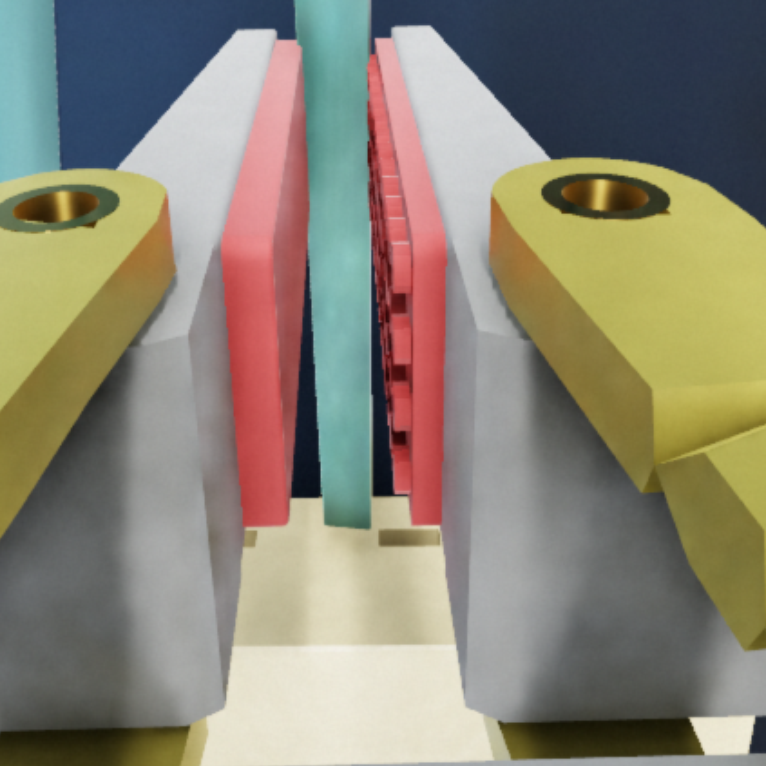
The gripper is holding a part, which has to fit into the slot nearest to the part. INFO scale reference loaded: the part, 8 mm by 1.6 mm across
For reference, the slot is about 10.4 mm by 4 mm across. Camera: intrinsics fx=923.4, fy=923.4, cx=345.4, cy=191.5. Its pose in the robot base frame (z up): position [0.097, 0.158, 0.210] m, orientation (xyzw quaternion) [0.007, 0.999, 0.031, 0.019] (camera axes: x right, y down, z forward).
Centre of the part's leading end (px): [347, 524]
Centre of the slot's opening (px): [409, 537]
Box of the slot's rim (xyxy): [378, 528, 440, 546]
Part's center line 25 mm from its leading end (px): [345, 427]
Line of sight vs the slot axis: 48 degrees
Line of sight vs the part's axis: 34 degrees
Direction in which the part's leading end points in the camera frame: [0.02, 0.80, 0.60]
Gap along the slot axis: 3 mm
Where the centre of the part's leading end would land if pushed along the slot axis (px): [348, 537]

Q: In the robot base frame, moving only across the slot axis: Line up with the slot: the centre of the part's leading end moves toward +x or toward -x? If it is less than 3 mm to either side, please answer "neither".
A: -x

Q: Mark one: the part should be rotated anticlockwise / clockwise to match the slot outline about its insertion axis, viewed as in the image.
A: anticlockwise

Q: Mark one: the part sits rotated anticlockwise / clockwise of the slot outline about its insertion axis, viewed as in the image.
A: clockwise

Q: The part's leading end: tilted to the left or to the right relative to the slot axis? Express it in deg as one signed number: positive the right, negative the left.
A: -1

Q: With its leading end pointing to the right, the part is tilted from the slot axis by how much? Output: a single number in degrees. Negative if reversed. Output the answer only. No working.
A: -1

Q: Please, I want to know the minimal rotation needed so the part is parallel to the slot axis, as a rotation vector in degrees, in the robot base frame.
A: [15, 0, 1]

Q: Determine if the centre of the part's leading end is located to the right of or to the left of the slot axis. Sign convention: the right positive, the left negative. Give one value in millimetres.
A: -10

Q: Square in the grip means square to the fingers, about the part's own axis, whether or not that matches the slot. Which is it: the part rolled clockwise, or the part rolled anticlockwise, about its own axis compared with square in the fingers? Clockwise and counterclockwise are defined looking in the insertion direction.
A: Clockwise

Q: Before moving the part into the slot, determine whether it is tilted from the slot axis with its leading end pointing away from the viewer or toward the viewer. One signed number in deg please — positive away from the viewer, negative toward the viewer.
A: 15

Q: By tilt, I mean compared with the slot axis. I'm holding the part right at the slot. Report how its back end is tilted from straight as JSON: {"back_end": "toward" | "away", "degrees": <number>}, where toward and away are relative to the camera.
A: {"back_end": "toward", "degrees": 15}

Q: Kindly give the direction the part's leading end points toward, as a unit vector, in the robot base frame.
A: [0.02, 0.84, -0.54]
